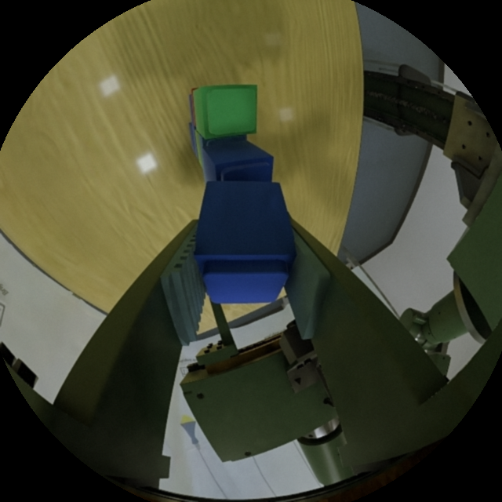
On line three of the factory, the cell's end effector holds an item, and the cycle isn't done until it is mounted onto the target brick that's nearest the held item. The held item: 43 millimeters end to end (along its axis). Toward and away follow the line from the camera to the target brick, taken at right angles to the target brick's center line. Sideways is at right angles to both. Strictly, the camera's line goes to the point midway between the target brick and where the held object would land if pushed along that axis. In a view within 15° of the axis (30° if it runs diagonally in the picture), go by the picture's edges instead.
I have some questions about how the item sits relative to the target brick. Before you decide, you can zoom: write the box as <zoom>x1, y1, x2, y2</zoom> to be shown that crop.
<zoom>160, 130, 360, 330</zoom>
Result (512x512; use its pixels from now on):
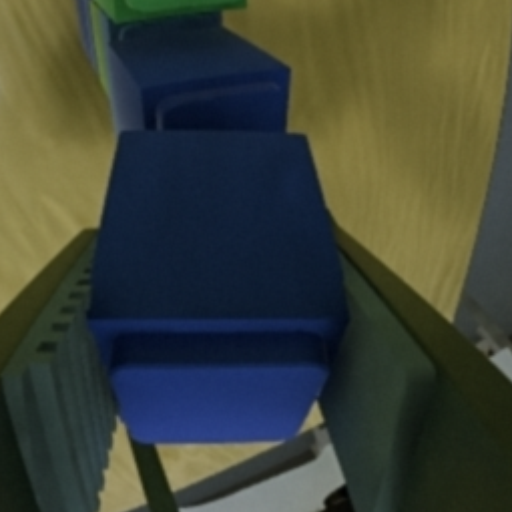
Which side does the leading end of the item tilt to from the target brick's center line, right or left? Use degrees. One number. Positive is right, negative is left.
20
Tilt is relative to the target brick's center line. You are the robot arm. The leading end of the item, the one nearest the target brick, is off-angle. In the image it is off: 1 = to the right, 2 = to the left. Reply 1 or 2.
1
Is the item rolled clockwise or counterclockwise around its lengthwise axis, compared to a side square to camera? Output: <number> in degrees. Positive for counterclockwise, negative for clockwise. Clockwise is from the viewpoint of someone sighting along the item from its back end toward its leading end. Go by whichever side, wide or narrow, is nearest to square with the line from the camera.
-3
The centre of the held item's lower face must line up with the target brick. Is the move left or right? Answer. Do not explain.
Right
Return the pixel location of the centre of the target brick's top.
[228, 154]
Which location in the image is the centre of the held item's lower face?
[210, 199]
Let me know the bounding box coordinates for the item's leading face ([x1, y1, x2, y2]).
[119, 130, 306, 255]
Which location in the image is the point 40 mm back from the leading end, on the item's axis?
[216, 391]
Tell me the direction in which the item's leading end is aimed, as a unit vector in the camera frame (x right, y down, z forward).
[-0.05, -0.82, 0.58]
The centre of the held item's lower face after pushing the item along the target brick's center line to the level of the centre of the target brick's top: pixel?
[194, 175]
